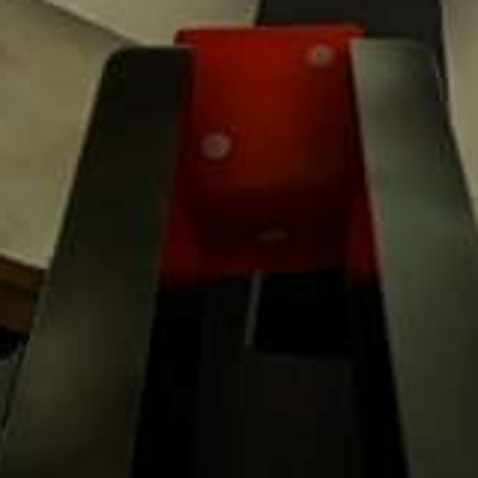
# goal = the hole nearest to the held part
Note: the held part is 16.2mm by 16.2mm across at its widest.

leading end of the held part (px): (272, 197)
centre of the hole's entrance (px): (330, 286)
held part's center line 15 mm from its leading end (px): (270, 107)
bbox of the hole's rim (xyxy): [240, 221, 411, 362]
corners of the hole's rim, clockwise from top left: (261, 221), (408, 231), (411, 362), (240, 350)
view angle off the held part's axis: 29°
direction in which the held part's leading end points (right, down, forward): [-0.03, 0.55, 0.83]
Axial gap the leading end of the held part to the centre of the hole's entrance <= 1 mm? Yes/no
no
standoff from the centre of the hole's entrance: 18.9 mm
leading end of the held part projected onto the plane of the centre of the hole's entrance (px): (275, 313)
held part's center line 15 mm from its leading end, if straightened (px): (269, 73)
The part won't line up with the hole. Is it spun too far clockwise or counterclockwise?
It's spun 7° too far counterclockwise.
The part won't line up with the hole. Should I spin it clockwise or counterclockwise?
Spin it 7° clockwise.
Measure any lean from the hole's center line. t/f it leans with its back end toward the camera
true
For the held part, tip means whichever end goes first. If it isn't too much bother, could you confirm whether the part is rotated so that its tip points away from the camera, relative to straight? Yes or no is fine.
Yes
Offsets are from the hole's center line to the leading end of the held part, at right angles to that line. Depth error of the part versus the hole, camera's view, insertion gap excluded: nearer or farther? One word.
nearer
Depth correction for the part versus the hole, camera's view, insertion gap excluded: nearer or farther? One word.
farther
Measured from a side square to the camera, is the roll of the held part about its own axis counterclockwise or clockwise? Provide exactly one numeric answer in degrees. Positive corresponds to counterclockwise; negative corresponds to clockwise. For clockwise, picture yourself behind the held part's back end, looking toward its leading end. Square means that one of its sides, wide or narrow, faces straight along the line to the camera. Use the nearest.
0
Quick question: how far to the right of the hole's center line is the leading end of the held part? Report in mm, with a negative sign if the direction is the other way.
-6.2
